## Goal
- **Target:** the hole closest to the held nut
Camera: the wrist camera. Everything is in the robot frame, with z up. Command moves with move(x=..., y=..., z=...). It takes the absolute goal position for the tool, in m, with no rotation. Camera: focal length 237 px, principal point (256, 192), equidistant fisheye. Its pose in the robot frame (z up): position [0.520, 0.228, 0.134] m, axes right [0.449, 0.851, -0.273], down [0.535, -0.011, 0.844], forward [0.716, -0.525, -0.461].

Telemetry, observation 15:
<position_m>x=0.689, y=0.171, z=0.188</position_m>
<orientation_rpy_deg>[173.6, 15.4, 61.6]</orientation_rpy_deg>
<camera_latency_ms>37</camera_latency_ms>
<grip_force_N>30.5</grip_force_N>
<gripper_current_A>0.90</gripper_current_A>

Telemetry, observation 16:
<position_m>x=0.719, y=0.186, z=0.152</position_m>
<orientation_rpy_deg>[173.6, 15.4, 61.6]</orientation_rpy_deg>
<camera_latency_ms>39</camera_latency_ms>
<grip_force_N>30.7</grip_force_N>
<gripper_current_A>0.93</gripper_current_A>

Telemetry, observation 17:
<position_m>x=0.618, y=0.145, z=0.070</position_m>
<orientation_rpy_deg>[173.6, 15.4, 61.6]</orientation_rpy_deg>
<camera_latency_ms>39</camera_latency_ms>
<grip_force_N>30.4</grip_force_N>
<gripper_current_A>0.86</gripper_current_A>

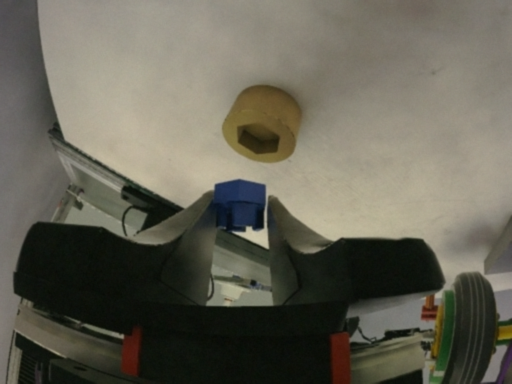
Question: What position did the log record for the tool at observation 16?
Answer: x=0.719, y=0.186, z=0.152
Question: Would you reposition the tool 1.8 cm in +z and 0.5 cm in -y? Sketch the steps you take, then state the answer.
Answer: Now at x=0.618, y=0.145, z=0.070
Move by x=0.000, y=-0.005, z=0.018
x: 0.618 + 0.000 = 0.618
y: 0.145 - 0.005 = 0.140
z: 0.070 + 0.018 = 0.088
=> move(x=0.618, y=0.140, z=0.088)
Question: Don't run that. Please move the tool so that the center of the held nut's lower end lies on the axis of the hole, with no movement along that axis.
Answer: move(x=0.619, y=0.143, z=0.070)
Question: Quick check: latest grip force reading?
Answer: 30.4 N
